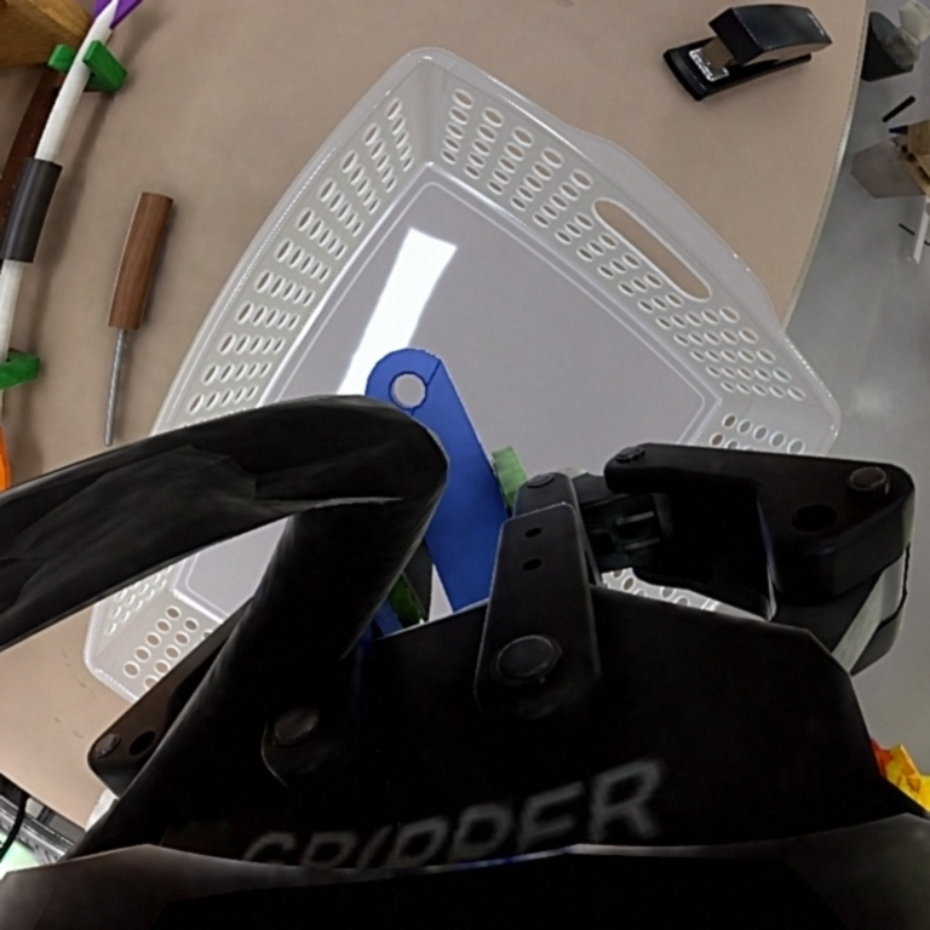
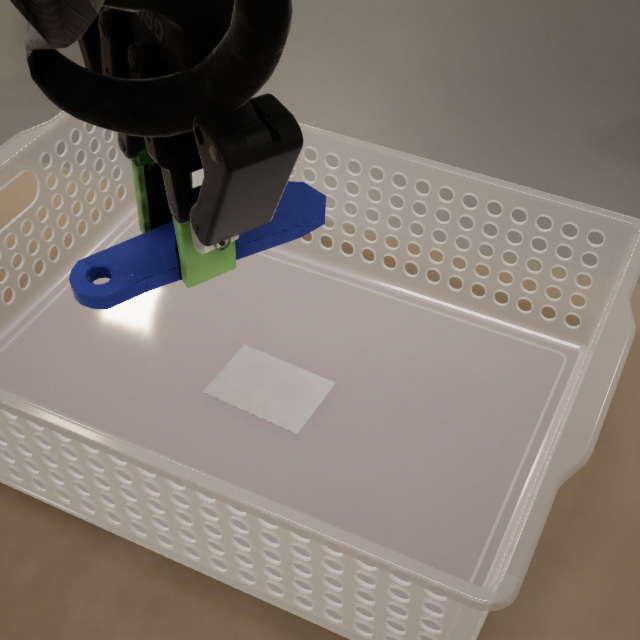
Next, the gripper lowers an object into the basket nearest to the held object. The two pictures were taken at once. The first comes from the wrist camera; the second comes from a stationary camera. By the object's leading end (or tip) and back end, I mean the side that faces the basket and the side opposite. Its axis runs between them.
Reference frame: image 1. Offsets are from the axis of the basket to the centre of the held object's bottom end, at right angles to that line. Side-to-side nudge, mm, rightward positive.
-10.7 mm
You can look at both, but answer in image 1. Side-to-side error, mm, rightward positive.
10.7 mm
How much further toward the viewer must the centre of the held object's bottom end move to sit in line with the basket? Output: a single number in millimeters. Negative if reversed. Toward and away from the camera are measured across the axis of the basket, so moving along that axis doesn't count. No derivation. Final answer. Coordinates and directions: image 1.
-19.1
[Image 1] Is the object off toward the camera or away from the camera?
toward the camera
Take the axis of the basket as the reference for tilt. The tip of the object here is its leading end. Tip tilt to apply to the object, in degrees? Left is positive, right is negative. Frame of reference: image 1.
+4°
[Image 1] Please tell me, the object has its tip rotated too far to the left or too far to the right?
Too far to the right.
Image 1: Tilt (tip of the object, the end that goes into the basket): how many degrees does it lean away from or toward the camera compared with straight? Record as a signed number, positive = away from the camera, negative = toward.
2°
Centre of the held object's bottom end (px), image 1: [463, 525]
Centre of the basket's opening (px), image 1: [435, 577]
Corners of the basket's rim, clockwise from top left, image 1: [423, 56], [834, 421], [452, 840], [90, 665]
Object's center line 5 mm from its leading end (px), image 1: [463, 531]
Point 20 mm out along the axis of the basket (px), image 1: [436, 609]
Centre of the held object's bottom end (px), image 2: [204, 250]
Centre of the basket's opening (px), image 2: [255, 266]
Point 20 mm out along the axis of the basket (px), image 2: [254, 227]
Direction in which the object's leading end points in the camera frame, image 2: [-0.01, 0.67, 0.74]
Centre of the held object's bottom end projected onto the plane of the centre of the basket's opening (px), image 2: [205, 257]
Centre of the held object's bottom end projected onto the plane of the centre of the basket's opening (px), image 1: [462, 521]
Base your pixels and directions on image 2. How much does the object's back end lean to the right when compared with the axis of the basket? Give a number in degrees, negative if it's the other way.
-1
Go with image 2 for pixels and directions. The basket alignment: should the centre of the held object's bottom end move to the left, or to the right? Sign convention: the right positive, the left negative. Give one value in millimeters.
20.5
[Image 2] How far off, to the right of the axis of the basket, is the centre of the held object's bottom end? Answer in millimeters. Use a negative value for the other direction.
-20.5
